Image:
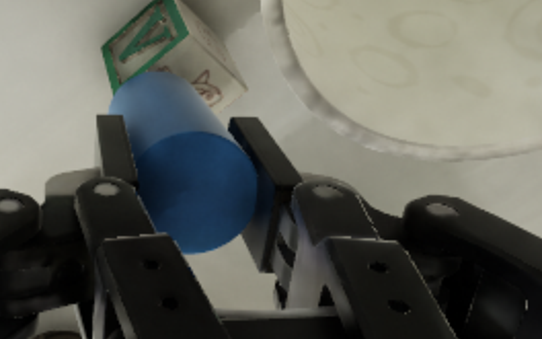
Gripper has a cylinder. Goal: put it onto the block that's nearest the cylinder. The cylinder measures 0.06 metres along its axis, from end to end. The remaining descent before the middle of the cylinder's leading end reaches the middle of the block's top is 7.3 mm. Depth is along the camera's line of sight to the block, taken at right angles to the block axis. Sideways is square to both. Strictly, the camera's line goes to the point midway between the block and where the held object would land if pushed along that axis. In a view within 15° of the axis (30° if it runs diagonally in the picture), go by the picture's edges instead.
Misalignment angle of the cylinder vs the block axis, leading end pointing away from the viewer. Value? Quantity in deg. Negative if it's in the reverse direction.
21

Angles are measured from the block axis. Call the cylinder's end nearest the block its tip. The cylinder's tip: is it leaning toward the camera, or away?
away
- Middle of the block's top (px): x=181, y=93
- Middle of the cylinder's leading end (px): x=155, y=117
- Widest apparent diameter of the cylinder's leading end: 97 px
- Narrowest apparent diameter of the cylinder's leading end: 91 px
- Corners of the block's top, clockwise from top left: x=112, y=97, x=189, y=33, x=249, y=90, x=174, y=147
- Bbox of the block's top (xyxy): [112, 33, 249, 147]
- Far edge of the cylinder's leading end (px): x=171, y=159
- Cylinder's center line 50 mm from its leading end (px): x=184, y=178
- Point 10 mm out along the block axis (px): x=189, y=113
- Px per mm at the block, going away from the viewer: 2.6
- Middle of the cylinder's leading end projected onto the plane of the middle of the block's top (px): x=150, y=103
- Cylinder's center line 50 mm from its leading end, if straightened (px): x=195, y=241
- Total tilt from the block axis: 22 deg
